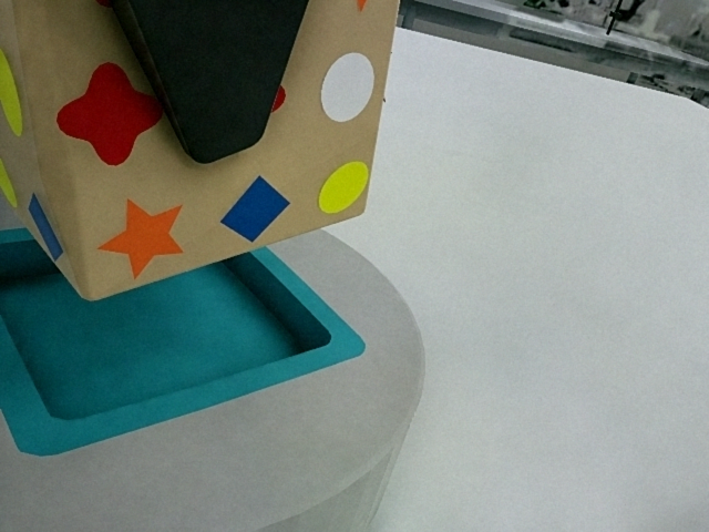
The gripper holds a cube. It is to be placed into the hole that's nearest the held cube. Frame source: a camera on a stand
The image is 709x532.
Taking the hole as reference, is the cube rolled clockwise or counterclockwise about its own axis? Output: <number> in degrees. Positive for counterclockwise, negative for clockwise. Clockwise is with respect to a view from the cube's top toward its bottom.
+2.8

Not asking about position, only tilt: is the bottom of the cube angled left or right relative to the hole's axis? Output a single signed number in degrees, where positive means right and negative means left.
+6.5

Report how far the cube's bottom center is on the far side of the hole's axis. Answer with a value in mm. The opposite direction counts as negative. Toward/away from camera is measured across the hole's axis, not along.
+0.2

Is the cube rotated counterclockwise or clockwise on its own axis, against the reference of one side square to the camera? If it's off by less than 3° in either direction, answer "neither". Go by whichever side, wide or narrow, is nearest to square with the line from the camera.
Counterclockwise

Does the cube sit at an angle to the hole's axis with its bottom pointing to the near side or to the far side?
Far side

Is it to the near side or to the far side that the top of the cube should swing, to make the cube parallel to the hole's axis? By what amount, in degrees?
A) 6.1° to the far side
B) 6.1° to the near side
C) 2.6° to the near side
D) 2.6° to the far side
D

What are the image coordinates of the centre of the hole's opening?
x=157, y=294

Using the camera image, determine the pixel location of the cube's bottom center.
x=170, y=189

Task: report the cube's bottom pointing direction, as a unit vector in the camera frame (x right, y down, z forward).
[-0.13, 0.83, 0.55]

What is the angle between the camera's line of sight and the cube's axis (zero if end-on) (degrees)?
62.8

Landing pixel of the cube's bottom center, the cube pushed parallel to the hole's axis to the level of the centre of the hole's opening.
x=161, y=294
